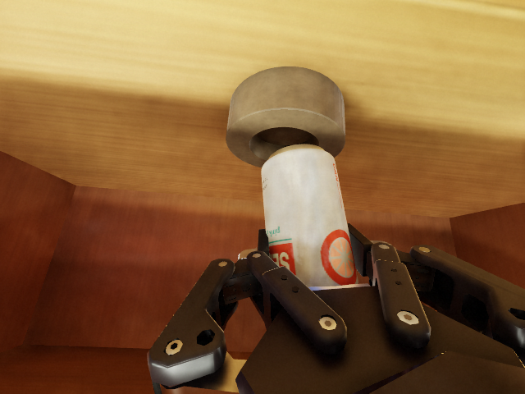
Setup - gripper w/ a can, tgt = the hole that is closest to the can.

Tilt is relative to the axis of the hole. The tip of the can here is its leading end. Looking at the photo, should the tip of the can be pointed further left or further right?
It should be pointed further right.

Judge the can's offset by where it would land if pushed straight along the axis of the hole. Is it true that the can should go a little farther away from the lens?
Yes

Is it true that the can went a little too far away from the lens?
No

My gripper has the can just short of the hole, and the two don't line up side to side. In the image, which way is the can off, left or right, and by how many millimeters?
Right, 10.5 mm

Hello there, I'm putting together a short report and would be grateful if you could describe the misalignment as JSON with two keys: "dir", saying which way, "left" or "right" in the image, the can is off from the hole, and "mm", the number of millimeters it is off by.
{"dir": "right", "mm": 10.5}
